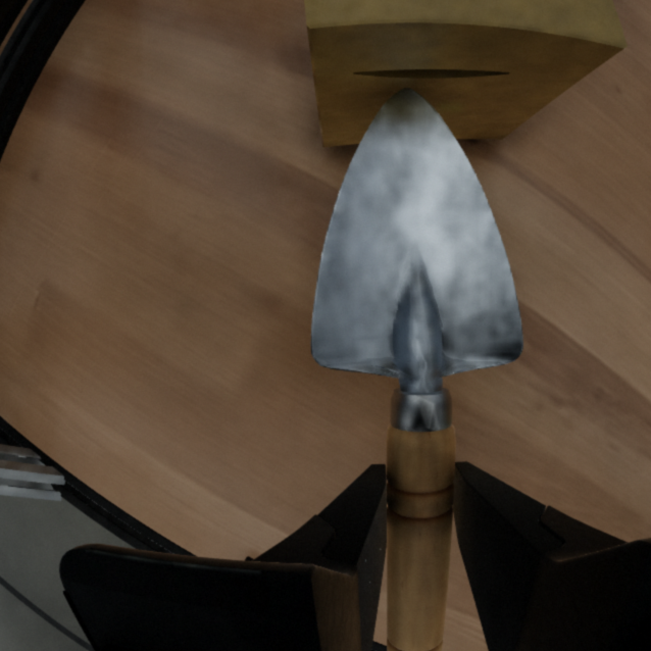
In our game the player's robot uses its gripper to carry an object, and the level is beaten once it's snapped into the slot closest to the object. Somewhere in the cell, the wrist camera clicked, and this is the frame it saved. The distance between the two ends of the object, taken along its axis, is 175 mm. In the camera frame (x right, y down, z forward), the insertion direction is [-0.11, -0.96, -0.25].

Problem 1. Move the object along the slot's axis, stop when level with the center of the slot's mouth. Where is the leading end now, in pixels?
[406, 83]

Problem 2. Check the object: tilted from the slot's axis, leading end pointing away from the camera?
yes

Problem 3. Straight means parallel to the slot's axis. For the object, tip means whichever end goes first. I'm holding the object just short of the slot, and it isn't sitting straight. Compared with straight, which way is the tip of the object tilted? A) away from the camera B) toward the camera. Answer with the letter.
A

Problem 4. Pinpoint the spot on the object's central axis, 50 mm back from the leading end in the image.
[416, 272]

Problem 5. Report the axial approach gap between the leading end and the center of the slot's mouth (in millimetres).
1.3 mm

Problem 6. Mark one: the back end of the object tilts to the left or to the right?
left

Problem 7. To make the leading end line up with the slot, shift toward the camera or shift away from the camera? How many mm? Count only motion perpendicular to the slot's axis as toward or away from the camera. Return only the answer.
toward, 4.4 mm

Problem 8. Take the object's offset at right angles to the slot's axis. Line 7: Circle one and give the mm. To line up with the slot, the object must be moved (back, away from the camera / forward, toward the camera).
Forward, toward the camera, 4.4 mm

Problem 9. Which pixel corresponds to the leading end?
[407, 88]

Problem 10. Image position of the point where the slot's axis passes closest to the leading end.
[433, 78]

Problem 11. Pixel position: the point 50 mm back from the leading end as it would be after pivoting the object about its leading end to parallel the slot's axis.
[430, 273]

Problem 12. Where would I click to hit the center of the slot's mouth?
[432, 73]

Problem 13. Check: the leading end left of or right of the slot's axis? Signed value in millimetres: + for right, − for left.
-7.0

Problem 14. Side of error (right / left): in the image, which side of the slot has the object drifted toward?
Left
